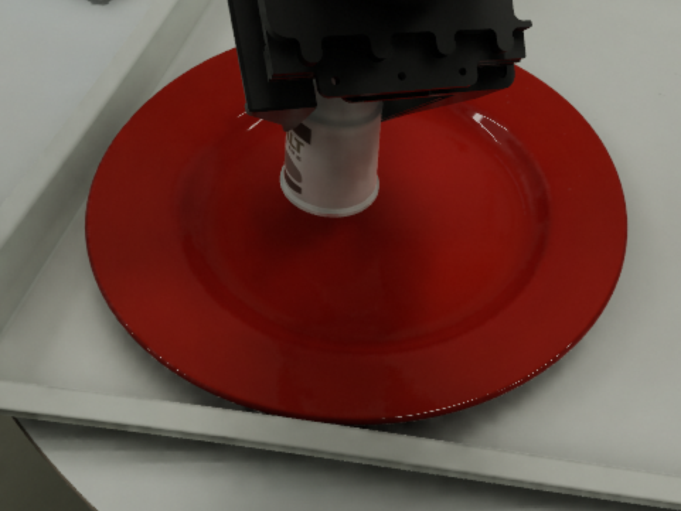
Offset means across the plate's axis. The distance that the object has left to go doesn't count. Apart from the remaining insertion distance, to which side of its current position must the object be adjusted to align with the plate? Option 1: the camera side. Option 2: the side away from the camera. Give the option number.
2

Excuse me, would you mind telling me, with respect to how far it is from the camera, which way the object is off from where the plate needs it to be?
Too near the camera

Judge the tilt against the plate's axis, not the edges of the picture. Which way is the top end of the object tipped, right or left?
It's tipped right.

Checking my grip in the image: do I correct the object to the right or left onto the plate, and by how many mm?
Right, 20.8 mm

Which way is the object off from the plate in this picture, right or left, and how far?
Left, 20.8 mm

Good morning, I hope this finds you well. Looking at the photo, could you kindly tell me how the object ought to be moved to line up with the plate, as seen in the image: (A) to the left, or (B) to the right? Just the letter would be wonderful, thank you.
B
